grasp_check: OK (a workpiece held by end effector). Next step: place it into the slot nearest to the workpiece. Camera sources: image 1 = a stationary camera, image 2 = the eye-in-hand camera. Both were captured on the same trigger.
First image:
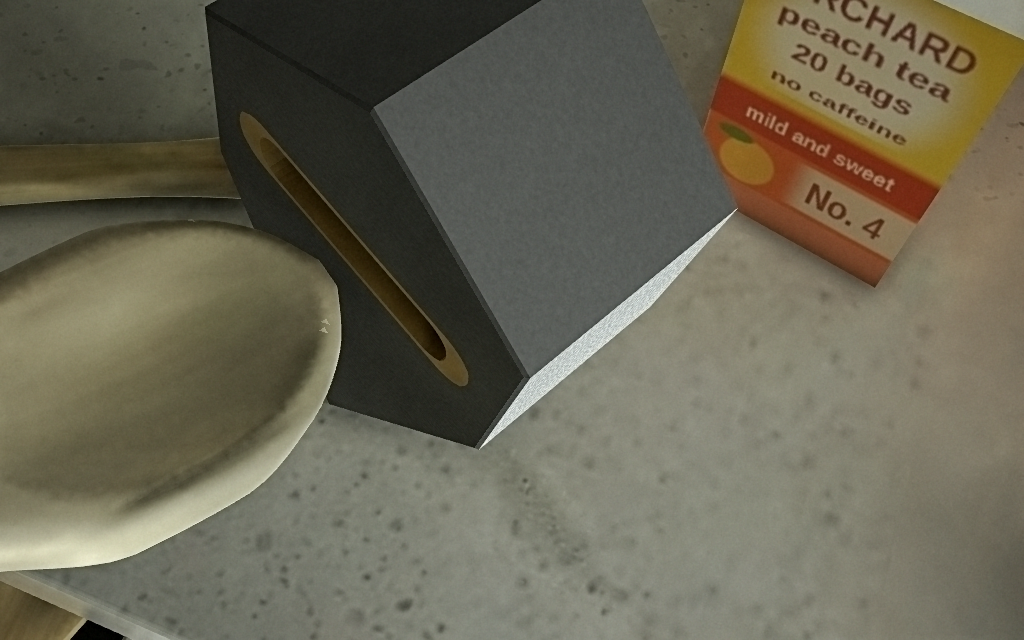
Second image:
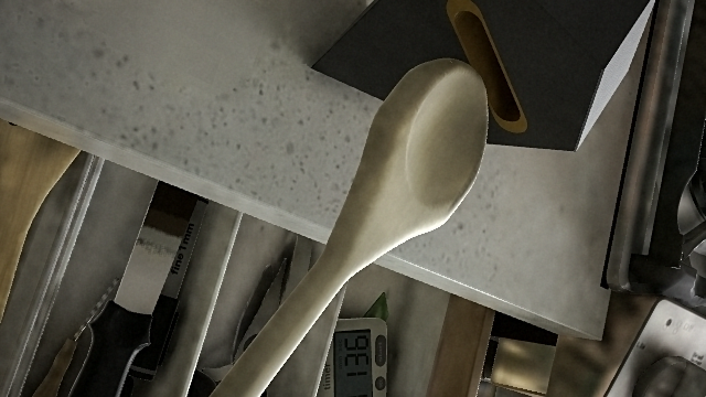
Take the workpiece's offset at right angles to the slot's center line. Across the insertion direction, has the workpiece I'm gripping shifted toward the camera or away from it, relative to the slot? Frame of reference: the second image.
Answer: It has shifted away from the camera.

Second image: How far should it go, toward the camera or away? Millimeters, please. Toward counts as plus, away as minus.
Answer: +2 mm

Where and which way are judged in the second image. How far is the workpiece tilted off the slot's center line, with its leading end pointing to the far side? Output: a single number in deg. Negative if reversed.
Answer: 9

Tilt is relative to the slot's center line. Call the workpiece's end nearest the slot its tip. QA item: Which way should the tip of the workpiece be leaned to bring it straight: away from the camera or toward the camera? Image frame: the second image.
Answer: The tip should be leaned 9° toward the camera.

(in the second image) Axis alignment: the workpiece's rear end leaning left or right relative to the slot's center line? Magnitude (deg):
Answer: 0 degrees

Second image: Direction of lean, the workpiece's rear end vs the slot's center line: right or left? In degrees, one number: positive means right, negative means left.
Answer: 0
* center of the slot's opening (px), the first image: (350,248)
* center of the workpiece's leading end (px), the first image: (328,276)
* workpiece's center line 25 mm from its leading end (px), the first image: (208,338)
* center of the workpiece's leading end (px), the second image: (478,82)
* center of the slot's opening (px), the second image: (488,69)
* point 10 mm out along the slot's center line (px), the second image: (475,85)
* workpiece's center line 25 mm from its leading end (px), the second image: (449,119)
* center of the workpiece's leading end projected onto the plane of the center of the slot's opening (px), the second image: (486,72)
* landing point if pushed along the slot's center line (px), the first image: (355,257)

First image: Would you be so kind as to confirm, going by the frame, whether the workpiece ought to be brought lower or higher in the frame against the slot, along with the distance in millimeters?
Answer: Higher, 2 mm

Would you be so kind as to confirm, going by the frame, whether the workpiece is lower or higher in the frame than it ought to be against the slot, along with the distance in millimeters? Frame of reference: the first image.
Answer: Lower, 2 mm

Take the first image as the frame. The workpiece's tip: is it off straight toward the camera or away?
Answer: Away, by 5°.

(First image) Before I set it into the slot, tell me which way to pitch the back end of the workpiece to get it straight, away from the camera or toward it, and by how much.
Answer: Away from the camera by 5°

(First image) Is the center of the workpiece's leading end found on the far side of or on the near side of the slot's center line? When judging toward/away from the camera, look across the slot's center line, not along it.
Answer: far side

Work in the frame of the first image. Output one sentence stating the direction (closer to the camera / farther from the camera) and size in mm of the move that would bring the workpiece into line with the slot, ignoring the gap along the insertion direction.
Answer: Move it 1 mm closer to the camera.

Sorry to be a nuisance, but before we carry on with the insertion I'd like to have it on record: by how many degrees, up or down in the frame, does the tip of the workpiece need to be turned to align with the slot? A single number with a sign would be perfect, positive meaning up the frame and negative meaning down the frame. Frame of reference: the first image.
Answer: +7°

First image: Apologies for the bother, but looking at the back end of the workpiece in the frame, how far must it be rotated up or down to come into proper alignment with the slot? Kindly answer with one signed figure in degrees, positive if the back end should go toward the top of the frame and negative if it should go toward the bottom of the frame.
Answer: -7°
